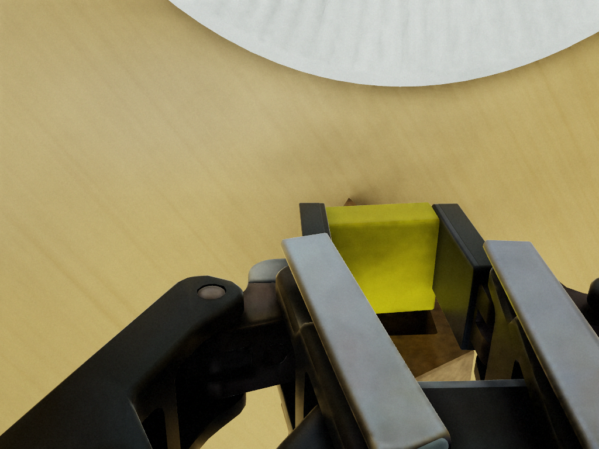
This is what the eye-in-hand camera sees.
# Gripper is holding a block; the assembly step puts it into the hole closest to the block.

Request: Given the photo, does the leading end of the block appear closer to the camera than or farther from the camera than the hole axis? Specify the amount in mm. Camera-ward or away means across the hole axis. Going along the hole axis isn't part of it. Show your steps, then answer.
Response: Leading end at [371, 302], hole at [373, 320]
Gap along the axis ≈ 5.4 mm
Pushed straight in, it lands at [371, 318]
Its miss has a component of 1.7 px farther from the camera
Scale that way ≈ 2.19 px/mm
Offset = 1.7 / 2.19 = 0.8 mm
Final answer: Farther, 0.8 mm
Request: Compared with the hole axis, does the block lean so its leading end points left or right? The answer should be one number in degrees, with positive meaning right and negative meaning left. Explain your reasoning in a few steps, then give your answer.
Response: Leading end at [371, 302]
20 mm back along its center line: [376, 237]
If it were straight, that would be at [374, 240]
The difference has a component of 1.8 px right
At about 3.85 px/mm, that's 1.8 / 3.85 = 0.5 mm
Its rear end leans asin(0.5 / 20) = 1° that way, so its leading end points left
Final answer: -1
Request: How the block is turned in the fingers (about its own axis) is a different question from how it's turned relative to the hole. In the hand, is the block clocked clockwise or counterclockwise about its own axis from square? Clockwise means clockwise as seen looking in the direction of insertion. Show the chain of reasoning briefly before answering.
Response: Across its leading end, its midline runs from [314, 306] to [427, 298]
Square in the fingers, that would run from [314, 303] to [428, 301]
So it's rolled about 6° counterclockwise
Final answer: Counterclockwise
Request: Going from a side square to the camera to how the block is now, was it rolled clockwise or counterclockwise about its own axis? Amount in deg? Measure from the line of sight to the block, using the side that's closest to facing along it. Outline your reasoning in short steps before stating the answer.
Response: Across its leading end, its midline runs from [314, 306] to [427, 298]
Square to the camera, that would run from [314, 298] to [430, 307]
So it's rolled about 17° counterclockwise
Final answer: Counterclockwise, 17°
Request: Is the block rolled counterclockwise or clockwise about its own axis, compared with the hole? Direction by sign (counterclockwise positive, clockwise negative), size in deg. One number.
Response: 7
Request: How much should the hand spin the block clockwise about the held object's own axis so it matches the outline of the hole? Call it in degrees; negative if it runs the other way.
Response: 7
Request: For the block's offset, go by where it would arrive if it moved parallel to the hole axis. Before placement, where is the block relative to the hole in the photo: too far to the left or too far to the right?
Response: It's too far to the left.
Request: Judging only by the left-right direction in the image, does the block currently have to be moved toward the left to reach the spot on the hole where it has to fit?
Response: No
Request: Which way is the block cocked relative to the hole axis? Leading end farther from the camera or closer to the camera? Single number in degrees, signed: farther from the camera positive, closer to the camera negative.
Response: -5
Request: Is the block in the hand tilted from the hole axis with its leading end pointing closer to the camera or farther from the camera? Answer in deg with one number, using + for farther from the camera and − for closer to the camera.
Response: -5
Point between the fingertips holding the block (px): [374, 236]
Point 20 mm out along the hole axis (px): [376, 259]
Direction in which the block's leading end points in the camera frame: [-0.01, 0.91, 0.41]
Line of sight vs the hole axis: 53°
